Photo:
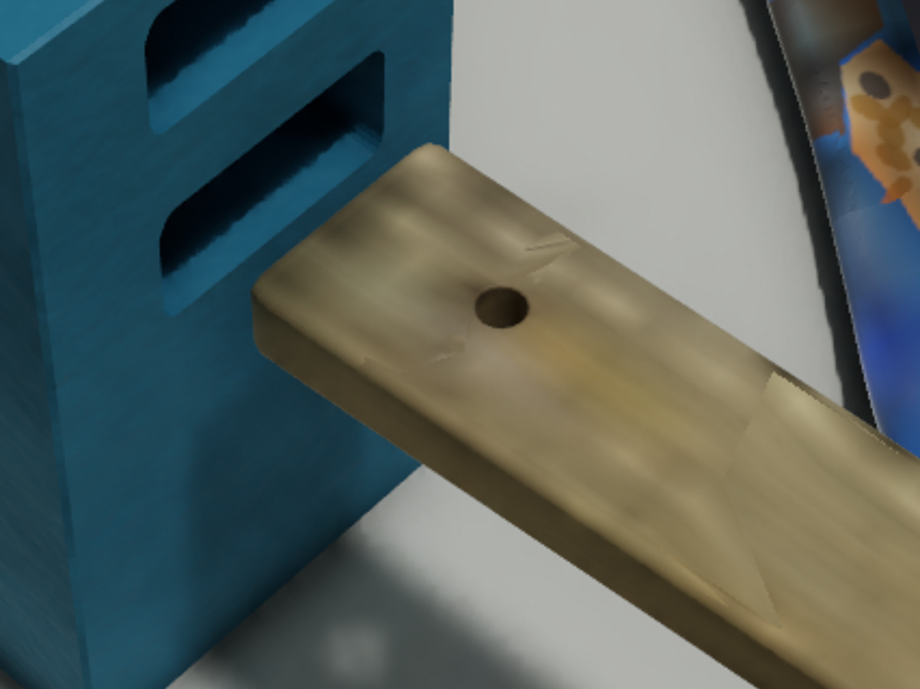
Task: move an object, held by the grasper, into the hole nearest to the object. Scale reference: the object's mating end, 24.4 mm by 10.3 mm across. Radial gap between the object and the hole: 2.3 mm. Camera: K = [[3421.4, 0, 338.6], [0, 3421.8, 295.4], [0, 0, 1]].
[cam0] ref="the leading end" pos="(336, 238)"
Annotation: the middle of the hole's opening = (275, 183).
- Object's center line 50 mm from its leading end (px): (770, 544)
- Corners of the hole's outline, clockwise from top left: (157, 222), (384, 42), (383, 147), (165, 324)
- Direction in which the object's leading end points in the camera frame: [-0.73, -0.52, 0.44]
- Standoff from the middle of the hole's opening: 7.3 mm
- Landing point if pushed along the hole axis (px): (278, 195)
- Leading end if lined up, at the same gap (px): (332, 226)

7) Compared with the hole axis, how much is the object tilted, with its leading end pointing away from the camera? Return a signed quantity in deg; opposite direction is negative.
1.0

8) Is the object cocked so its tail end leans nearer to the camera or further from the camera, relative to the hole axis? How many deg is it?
Nearer, 1.0°

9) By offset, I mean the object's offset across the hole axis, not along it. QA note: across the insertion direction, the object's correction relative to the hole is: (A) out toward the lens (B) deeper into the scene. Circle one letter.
A

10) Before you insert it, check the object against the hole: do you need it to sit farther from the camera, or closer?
Closer

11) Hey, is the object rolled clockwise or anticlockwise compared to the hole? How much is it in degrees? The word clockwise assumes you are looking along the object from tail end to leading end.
Clockwise, 0.4°
